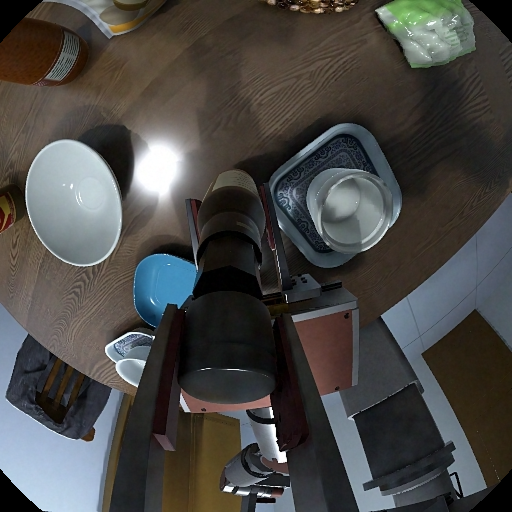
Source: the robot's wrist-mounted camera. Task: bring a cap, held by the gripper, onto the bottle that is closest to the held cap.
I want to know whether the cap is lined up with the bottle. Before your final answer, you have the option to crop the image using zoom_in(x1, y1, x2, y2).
zoom_in(150, 240, 330, 420)
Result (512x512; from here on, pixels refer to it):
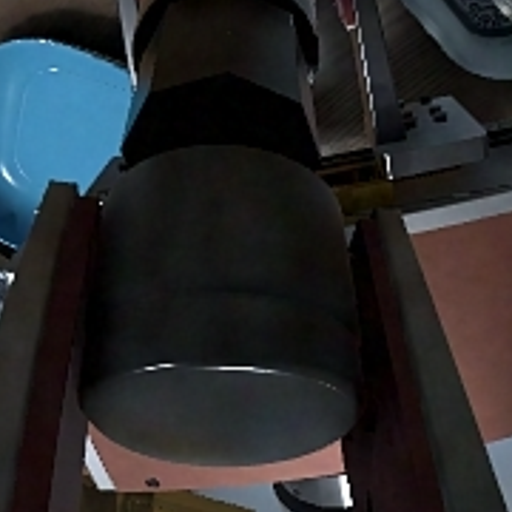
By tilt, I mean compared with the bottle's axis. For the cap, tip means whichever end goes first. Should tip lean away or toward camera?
away
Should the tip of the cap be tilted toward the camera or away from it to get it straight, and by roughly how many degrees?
Away from the camera, 4.5°
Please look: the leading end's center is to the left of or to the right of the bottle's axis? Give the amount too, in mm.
right, 0.3 mm
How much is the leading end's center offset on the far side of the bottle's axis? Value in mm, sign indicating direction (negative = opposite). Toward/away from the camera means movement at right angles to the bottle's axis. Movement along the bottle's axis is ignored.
8.3
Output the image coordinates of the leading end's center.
[221, 232]
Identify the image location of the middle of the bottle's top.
[221, 157]
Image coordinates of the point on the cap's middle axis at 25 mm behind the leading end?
[222, 410]
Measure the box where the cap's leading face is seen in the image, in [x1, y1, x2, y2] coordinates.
[101, 145, 342, 297]
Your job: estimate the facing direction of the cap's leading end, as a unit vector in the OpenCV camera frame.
[-0.08, -0.57, 0.82]
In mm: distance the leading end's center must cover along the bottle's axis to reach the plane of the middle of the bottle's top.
5.2 mm
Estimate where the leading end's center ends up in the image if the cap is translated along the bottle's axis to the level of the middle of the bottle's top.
[222, 204]
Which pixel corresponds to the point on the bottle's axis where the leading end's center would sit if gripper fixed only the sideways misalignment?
[220, 184]
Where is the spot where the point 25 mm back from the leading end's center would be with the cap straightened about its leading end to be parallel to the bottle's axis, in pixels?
[220, 402]
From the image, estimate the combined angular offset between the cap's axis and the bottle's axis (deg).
4.5 degrees
